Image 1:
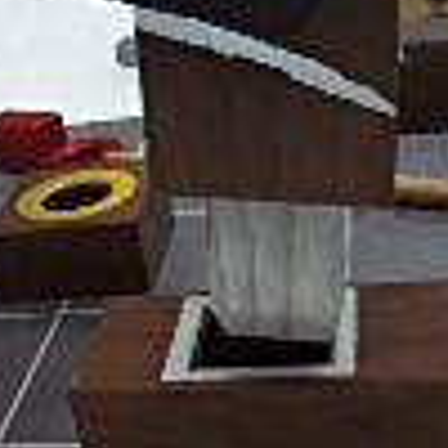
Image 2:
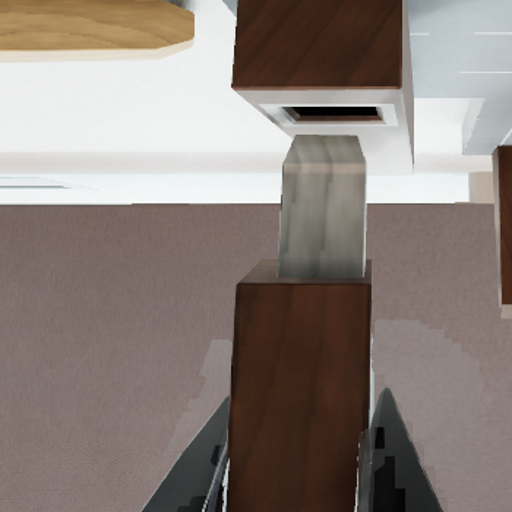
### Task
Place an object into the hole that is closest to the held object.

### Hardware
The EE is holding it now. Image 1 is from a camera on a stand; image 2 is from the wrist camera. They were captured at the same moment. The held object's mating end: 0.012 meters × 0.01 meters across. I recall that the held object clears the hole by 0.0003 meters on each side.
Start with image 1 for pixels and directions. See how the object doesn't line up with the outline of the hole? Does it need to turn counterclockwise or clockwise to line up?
counterclockwise
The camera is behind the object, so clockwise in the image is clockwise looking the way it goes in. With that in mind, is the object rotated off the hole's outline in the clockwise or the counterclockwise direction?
It's rotated off in the clockwise direction.
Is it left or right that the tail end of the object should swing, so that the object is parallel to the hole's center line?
Left
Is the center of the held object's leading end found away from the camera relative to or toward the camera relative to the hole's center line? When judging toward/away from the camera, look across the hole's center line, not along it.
Toward
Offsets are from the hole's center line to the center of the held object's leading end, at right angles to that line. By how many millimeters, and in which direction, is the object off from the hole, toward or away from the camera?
1.1 mm toward the camera
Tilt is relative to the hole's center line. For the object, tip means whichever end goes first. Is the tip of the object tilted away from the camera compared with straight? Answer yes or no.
yes
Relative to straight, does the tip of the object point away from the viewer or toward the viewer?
away
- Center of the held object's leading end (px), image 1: (281, 317)
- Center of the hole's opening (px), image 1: (263, 332)
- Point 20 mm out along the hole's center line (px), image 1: (236, 139)
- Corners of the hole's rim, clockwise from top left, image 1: (204, 306), (333, 300), (330, 361), (188, 367)
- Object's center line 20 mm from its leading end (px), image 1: (281, 117)
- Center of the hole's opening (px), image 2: (334, 115)
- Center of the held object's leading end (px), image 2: (328, 135)
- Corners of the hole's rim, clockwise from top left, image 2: (279, 107), (376, 106), (381, 123), (296, 123)
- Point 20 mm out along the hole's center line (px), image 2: (328, 288)
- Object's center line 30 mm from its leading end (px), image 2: (319, 396)
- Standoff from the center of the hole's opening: 2.1 mm
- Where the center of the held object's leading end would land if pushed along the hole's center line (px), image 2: (328, 118)
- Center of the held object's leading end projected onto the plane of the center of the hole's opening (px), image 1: (284, 336)
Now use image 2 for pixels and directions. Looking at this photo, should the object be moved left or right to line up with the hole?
It should be moved right.
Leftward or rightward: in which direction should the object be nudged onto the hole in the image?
Rightward
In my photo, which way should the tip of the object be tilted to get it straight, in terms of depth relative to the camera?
Away from the camera
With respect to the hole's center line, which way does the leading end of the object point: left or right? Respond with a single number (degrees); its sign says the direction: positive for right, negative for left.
0
